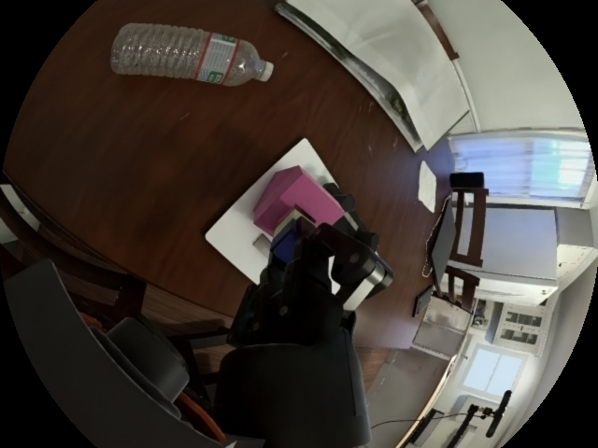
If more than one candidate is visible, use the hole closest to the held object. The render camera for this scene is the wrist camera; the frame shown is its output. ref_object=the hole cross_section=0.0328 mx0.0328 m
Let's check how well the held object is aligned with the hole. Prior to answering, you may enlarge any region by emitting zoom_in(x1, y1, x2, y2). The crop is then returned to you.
zoom_in(240, 190, 340, 290)
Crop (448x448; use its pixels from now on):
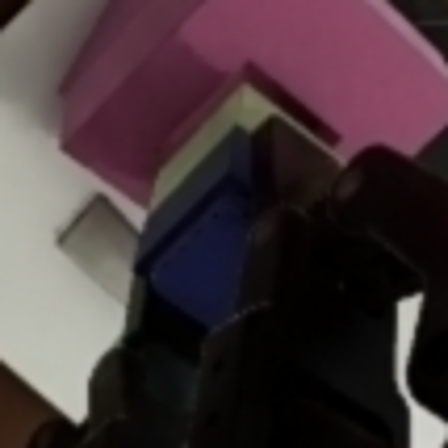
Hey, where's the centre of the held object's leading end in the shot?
(253, 168)
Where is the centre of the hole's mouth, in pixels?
(250, 145)
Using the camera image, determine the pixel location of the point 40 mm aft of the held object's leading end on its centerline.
(239, 271)
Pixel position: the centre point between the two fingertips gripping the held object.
(237, 197)
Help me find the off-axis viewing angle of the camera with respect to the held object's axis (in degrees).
31°
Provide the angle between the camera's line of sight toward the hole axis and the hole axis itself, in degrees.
31°
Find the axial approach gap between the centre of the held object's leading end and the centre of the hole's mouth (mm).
10.2 mm
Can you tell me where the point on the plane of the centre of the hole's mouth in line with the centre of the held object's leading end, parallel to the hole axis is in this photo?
(248, 146)
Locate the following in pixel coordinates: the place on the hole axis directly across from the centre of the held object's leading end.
(255, 167)
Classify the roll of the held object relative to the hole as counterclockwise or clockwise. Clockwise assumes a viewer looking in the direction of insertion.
Counterclockwise
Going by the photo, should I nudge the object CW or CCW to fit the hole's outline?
Nudge it 4° CW.
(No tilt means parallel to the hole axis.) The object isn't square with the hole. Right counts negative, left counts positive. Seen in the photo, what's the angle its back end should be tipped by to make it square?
-10°
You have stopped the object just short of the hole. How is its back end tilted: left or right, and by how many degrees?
Left, 10°
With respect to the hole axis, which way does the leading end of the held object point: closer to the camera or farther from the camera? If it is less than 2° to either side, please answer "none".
Farther
